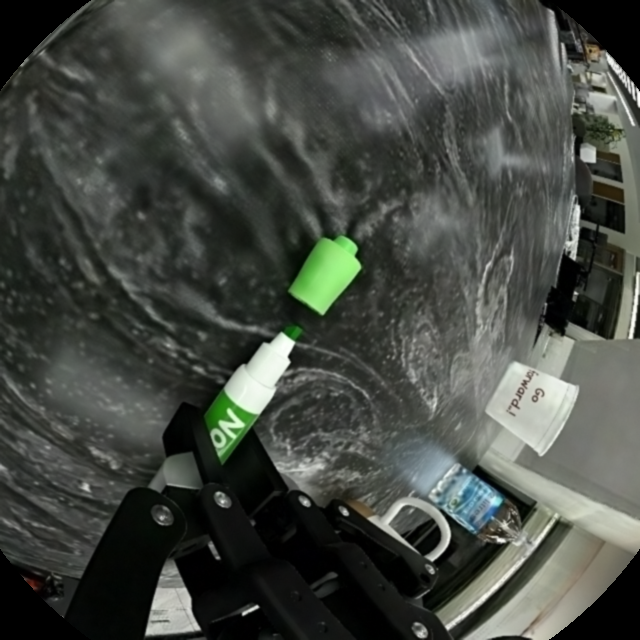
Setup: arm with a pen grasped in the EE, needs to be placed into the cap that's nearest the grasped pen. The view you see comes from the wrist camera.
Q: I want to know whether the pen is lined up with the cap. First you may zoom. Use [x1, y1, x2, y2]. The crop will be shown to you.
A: [250, 260, 390, 400]
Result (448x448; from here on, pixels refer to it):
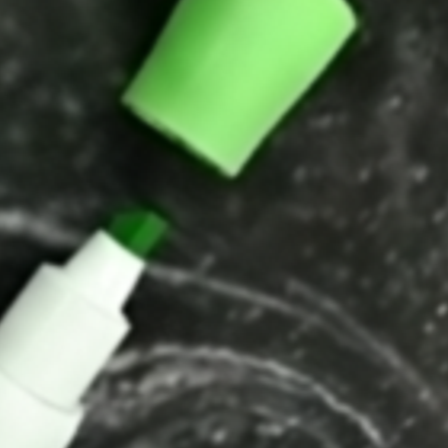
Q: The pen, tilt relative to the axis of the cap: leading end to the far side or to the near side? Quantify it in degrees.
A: 2° to the far side
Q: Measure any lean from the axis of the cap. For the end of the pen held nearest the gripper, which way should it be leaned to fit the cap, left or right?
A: right
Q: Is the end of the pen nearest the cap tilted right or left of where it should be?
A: right
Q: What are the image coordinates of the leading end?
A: (153, 213)
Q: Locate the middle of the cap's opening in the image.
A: (176, 139)
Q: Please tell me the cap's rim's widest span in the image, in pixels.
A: 113
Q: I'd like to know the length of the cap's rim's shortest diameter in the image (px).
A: 5
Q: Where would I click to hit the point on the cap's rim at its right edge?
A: (223, 171)
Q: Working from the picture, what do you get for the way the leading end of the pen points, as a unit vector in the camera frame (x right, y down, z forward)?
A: [0.59, -0.80, 0.06]
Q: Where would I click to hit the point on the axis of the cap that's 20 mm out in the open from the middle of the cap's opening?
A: (76, 284)
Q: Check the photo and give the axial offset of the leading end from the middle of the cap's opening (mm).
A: 8.3
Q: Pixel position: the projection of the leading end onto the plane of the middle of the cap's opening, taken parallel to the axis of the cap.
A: (196, 152)
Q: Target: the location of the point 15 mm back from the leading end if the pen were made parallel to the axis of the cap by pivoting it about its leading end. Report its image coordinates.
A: (78, 323)
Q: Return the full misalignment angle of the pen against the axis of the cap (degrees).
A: 2
